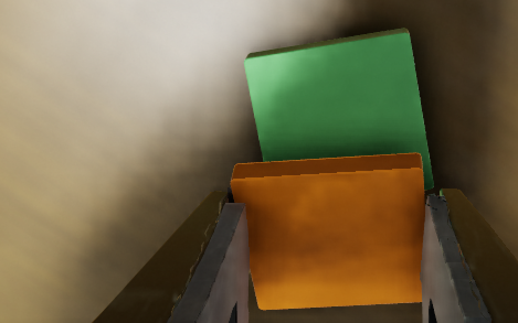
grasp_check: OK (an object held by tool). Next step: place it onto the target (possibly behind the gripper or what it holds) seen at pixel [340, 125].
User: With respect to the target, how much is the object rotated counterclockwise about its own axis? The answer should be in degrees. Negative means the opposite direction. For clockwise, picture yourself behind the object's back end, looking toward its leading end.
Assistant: -5
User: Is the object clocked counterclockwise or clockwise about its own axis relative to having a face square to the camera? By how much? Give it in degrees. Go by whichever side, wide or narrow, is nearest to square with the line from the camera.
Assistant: counterclockwise, 8 degrees
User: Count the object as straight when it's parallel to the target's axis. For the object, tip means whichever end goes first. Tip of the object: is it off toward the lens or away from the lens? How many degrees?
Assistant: Toward the lens, 18°
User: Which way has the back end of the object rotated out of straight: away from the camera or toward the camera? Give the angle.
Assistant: Away from the camera, 18°
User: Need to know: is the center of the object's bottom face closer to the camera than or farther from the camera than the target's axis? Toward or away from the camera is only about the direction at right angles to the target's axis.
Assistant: farther
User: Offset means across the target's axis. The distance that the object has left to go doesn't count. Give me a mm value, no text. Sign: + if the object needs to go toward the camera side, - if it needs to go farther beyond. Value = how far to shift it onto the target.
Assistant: 11
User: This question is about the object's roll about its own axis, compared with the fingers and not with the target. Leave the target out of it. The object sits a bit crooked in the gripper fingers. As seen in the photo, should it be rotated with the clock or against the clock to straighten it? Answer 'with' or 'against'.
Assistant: with
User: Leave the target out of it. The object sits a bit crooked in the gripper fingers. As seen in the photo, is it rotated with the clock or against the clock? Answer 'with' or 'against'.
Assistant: against
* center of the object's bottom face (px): [336, 225]
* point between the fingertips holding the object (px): [335, 226]
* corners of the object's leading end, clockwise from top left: [233, 162], [421, 151], [429, 282], [261, 291]
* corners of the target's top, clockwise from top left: [241, 58], [409, 31], [435, 189], [273, 215]
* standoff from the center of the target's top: 9 mm
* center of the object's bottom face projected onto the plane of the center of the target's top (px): [338, 195]
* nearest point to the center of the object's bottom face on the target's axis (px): [338, 149]
